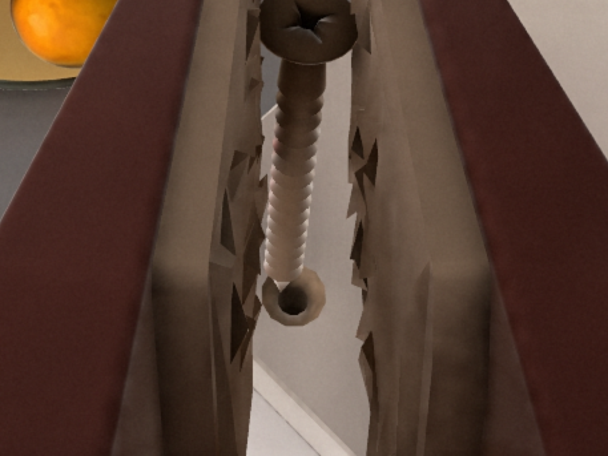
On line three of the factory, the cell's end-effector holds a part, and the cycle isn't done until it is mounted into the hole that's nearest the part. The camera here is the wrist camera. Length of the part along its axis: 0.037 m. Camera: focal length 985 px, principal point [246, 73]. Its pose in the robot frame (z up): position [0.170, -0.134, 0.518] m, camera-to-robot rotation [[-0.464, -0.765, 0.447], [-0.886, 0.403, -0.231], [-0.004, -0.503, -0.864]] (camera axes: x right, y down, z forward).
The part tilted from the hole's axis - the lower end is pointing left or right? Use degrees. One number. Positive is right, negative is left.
0
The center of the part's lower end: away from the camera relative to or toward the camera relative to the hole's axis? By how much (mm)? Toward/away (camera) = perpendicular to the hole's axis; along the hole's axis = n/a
toward, 7.1 mm
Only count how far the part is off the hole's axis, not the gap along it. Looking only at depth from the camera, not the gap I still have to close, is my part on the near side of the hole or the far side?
It's on the near side.
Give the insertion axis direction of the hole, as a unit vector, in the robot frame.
[0.00, 0.00, -1.00]
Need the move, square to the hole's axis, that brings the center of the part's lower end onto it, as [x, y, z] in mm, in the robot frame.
[5.1, -5.2, 0.0]
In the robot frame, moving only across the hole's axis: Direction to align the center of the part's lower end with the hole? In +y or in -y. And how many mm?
-y, 5.2 mm
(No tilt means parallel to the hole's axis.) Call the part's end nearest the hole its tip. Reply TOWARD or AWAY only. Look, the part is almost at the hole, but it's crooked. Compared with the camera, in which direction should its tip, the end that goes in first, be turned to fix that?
AWAY
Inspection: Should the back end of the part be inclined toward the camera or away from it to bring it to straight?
The back end should be inclined 12° toward the camera.
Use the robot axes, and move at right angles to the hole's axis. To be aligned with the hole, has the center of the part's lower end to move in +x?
yes
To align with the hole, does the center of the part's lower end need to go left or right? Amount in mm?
right, 1.4 mm
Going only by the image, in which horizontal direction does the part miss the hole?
Leftward
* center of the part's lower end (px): [280, 292]
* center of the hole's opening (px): [293, 294]
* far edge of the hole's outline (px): [296, 268]
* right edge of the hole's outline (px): [321, 298]
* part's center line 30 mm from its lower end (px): [301, 84]
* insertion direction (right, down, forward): [0.00, 0.50, 0.86]
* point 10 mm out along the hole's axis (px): [297, 266]
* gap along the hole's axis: 22.7 mm
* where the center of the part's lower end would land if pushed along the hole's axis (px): [275, 353]
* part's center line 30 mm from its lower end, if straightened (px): [292, 157]
